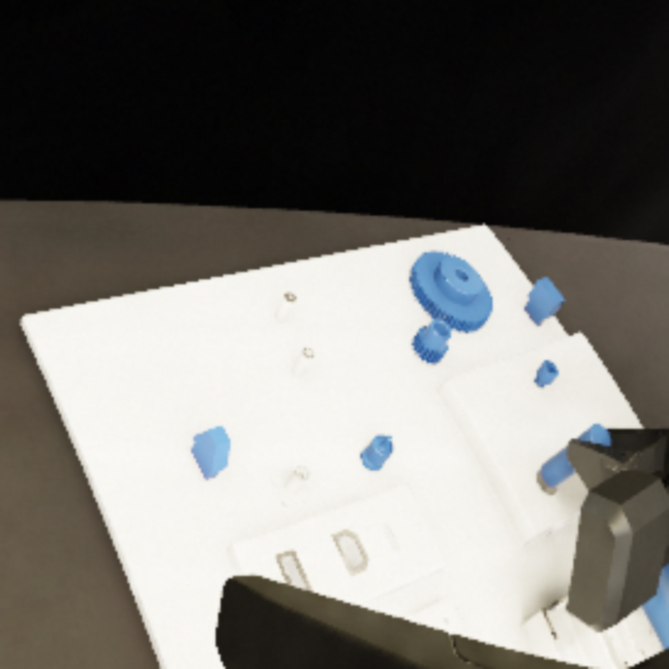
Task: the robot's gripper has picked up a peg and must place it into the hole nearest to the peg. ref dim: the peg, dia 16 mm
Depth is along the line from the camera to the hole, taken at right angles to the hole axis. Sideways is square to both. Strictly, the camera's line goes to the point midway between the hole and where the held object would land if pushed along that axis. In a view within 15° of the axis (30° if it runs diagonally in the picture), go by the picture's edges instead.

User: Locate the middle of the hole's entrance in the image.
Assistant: [547, 481]

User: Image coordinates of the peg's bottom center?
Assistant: [550, 474]

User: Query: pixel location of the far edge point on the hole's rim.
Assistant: [553, 475]

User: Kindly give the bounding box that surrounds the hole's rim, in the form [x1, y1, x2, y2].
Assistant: [536, 468, 557, 494]

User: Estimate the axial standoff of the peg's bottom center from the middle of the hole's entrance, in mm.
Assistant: 3.5 mm

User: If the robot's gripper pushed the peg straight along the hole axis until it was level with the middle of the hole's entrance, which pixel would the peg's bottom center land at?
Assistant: [546, 478]

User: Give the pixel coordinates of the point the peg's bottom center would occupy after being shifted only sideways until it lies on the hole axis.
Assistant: [550, 478]

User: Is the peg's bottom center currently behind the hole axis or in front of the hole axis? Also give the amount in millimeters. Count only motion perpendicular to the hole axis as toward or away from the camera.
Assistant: Can't tell exactly from this view: somewhere between 0.0 mm and 9.0 mm behind. A closer look or another angle would help.

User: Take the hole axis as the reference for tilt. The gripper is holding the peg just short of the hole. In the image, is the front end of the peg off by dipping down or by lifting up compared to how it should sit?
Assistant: up

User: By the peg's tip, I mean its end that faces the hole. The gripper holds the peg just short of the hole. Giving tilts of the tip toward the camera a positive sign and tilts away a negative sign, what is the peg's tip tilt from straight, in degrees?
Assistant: -5°

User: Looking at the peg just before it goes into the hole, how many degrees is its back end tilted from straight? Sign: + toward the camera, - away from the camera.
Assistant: +5°
